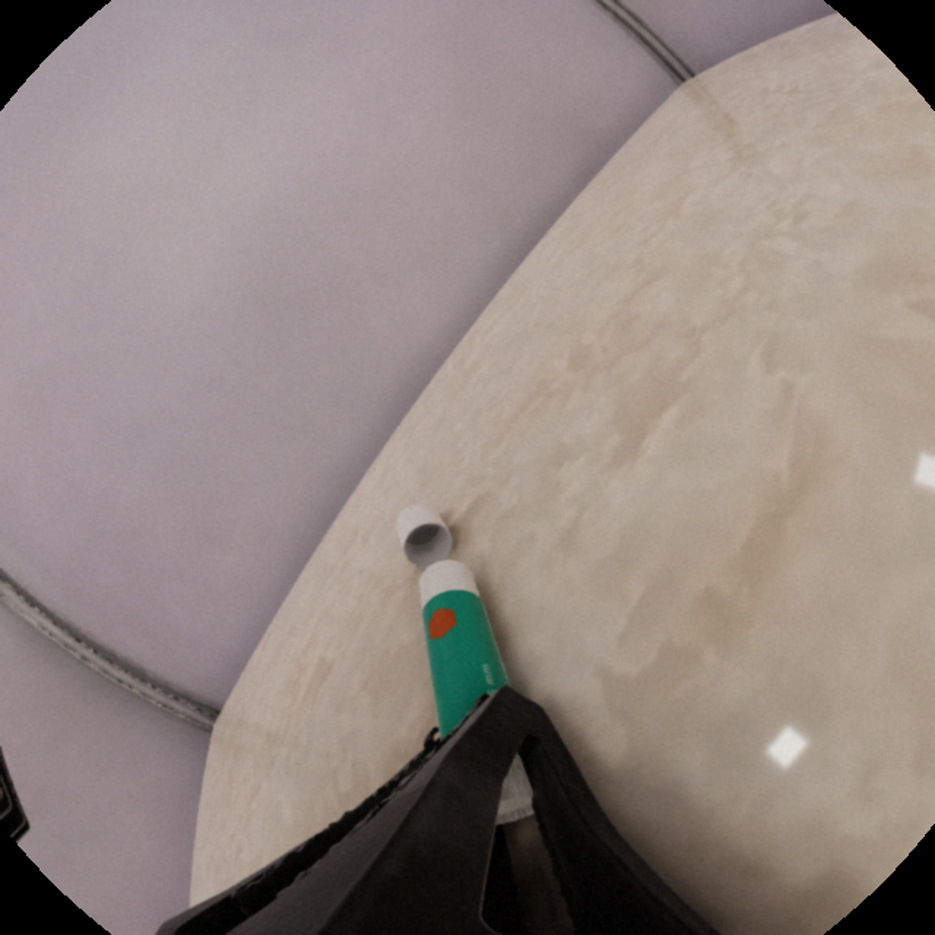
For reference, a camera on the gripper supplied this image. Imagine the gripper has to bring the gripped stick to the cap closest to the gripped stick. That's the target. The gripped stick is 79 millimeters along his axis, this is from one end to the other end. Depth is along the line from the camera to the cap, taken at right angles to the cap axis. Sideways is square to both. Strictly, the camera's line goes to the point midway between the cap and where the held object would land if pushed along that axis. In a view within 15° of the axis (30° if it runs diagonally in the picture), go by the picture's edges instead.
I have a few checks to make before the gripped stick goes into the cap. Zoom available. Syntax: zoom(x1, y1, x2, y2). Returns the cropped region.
zoom(290, 420, 590, 720)
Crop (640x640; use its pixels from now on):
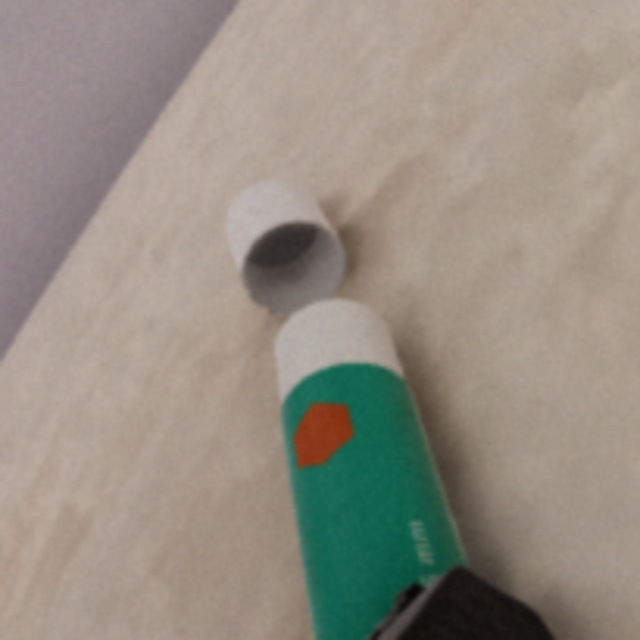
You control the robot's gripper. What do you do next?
Swing the gripped stick's tail end 9° right and 5° to the near side, pivoting on its leading end. Move the gripped stick 1.8 mm to the near side. Then slide it straight in.
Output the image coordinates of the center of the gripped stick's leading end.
(332, 343)
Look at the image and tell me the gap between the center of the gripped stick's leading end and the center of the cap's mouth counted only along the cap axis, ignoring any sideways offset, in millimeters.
23.8
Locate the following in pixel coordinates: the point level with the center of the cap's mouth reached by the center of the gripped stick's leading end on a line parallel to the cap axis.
(299, 276)
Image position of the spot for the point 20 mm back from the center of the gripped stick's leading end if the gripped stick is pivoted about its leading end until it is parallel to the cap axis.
(369, 415)
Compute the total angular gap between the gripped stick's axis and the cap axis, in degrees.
10
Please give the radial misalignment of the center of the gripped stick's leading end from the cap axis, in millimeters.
1.8
